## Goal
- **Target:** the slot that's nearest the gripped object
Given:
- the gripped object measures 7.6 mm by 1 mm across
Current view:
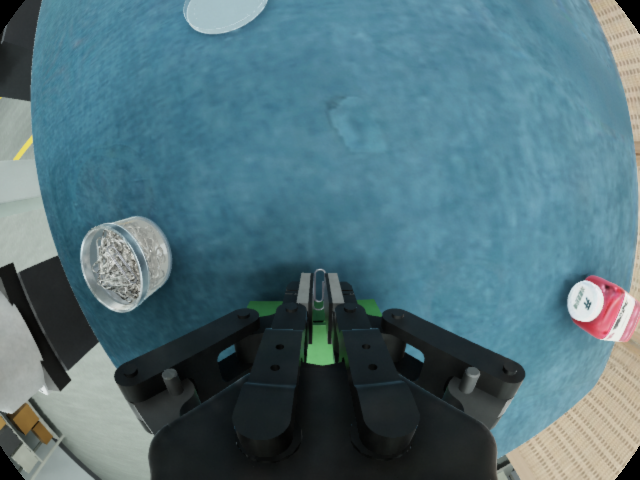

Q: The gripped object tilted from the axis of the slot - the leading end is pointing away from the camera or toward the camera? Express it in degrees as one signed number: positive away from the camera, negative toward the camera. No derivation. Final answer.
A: 11.0
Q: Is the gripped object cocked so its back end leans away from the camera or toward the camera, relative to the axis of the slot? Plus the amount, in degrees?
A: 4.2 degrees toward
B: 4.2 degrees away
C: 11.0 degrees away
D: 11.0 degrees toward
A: D
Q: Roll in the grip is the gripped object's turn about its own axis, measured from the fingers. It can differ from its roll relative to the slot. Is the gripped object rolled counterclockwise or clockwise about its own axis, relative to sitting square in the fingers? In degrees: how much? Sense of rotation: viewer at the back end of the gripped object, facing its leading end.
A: Can't tell exactly from this view: somewhere between 28.0 degrees clockwise and 8.0 degrees counterclockwise. A closer look or another angle would help.
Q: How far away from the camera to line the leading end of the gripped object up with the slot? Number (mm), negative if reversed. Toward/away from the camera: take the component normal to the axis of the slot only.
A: -5.0
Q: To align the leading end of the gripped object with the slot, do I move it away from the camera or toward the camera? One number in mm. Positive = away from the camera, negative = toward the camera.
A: -5.0
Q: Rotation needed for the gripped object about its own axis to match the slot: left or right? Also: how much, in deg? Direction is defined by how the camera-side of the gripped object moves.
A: Unclear from this view: somewhere between 16.0 degrees left and 20.0 degrees right. A closer look or another angle would help.
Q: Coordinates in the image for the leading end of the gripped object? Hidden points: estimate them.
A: [318, 310]
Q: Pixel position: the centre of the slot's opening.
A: [320, 321]
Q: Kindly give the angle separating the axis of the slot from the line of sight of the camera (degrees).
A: 59.1 degrees
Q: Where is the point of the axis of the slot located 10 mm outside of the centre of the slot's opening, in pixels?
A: [320, 306]
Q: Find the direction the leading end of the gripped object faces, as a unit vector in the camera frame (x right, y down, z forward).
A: [-0.02, 0.91, 0.41]
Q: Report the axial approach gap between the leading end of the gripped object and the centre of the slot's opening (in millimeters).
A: 4.9 mm
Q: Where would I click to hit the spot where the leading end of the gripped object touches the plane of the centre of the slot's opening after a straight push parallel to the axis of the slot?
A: [318, 317]
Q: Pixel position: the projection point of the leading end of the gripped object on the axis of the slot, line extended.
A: [320, 314]
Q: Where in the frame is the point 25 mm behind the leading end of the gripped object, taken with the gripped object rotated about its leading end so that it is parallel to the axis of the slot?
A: [318, 271]
